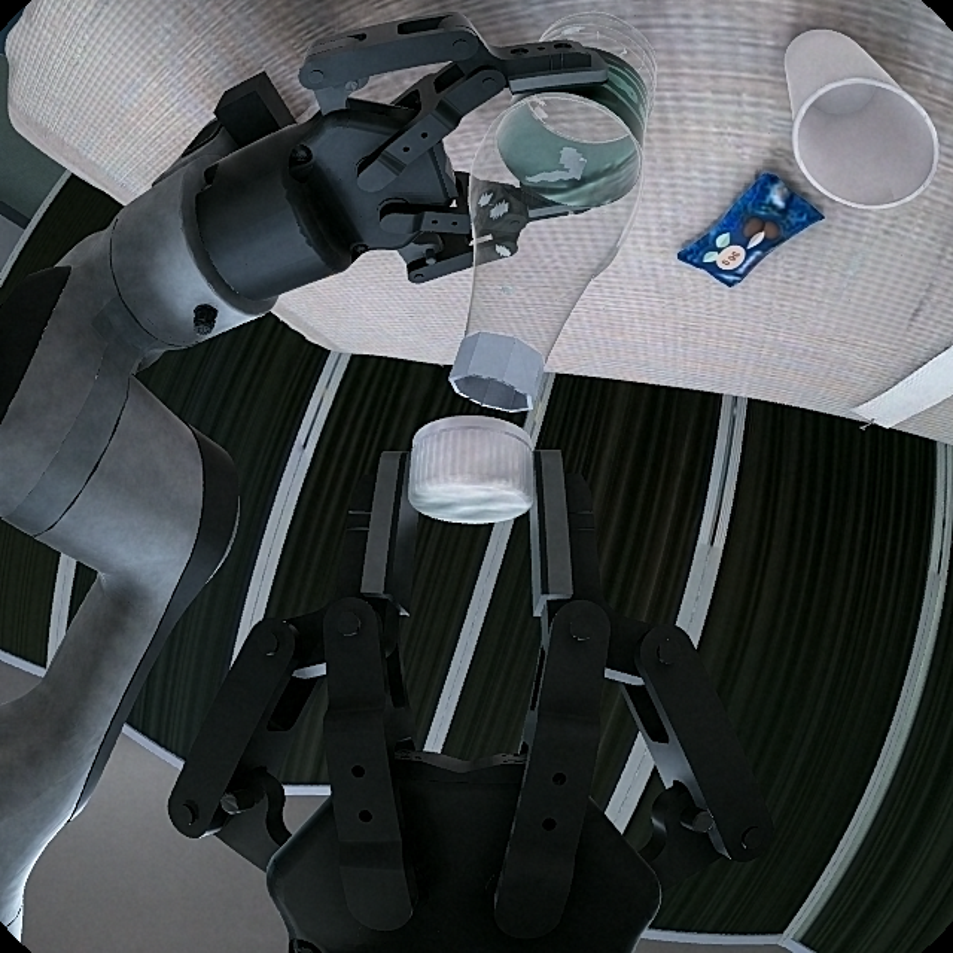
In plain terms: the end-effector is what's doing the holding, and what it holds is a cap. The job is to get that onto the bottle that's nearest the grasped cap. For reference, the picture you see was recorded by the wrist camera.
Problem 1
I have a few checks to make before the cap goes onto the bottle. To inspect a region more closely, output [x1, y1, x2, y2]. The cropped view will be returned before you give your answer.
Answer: [360, 340, 610, 590]
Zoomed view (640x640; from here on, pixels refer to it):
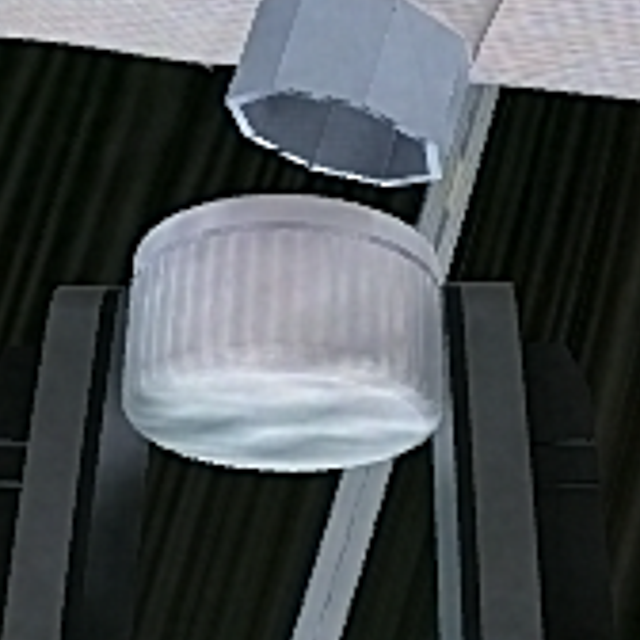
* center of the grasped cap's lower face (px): [286, 271]
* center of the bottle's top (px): [334, 139]
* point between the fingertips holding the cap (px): [284, 383]
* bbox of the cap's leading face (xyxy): [135, 192, 438, 333]
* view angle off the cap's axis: 62.8 degrees
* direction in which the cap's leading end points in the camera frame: [0.02, -0.92, 0.39]
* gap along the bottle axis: 18.1 mm
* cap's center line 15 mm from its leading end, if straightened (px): [243, 410]
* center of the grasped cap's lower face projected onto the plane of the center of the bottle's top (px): [336, 114]
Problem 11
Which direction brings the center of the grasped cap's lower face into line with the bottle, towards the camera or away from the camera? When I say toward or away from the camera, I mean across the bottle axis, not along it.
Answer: away
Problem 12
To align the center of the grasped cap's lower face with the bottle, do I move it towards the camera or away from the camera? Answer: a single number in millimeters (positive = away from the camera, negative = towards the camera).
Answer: 7.8
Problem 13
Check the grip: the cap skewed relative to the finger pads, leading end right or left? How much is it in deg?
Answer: right, 0.1 degrees
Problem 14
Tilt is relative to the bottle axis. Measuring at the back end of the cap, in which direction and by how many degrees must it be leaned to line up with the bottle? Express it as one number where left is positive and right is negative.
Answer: +14.2°
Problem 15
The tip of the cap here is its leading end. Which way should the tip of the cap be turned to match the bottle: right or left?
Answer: Right
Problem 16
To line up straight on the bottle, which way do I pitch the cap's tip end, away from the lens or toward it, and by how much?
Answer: Toward the lens, 15.3°
